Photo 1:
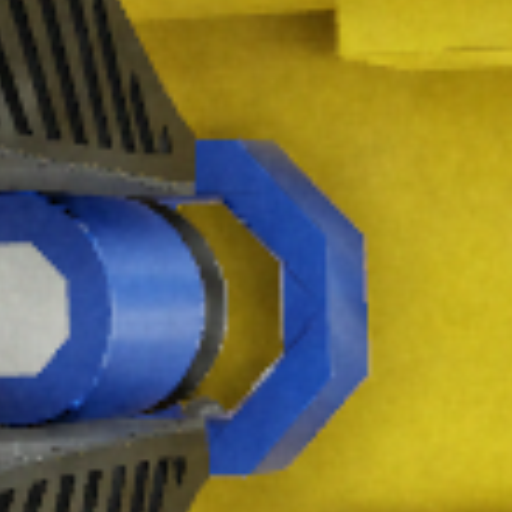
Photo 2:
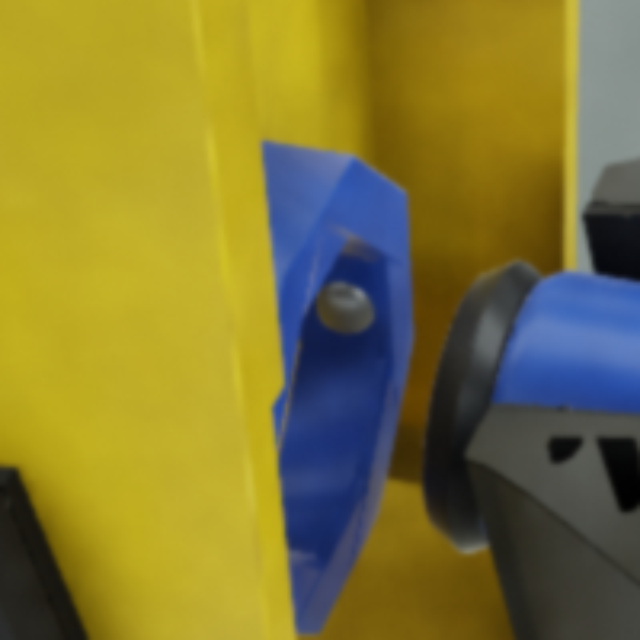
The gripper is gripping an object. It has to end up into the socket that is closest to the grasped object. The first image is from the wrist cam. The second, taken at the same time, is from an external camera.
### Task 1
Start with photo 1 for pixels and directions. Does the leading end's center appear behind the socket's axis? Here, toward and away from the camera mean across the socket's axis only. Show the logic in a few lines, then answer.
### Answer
Photo 1: leading end at (146, 305), socket at (179, 307)
Photo 2: leading end at (461, 401), socket at (336, 407)
Let g be the gap along the axis, d the offset away from photo 1's camera, and s the offset downward in photo 1
s ≈ -0.4 mm
In photo 1 it looks 3.1 mm out along the axis: 0.57 g + 0.82 d = 3.1
In photo 2 it looks 9.1 mm out along the axis: 0.96 g + 0.2 d + 0.21 s = 9.1
Solving: g = 10.3 mm, d = -3.4 mm
So: No
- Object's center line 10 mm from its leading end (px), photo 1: (80, 307)
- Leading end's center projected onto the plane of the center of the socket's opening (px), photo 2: (331, 378)
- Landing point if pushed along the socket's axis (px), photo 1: (206, 302)
